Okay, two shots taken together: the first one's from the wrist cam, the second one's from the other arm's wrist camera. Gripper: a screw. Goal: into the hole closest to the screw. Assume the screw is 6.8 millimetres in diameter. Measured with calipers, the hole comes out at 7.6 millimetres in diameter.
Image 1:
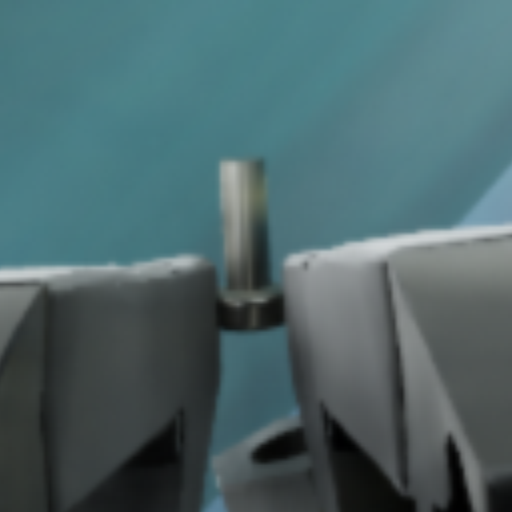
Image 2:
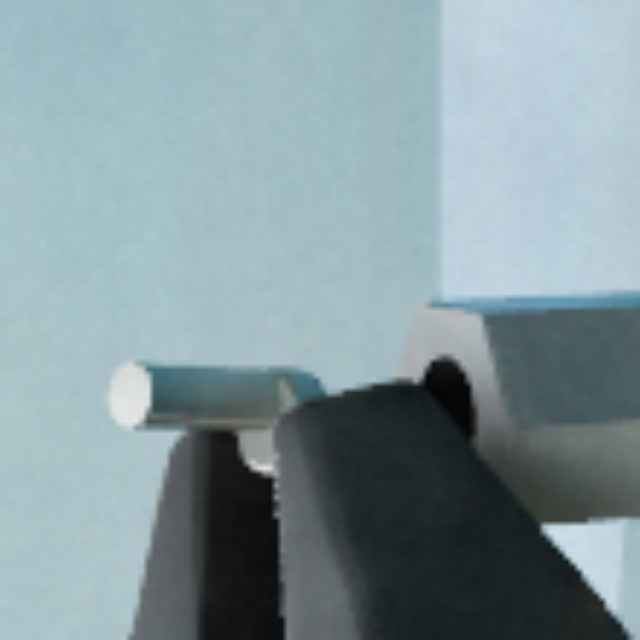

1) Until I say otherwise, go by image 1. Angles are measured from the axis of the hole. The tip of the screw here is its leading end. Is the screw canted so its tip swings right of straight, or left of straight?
Left

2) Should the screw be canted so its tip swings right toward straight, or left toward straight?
Right
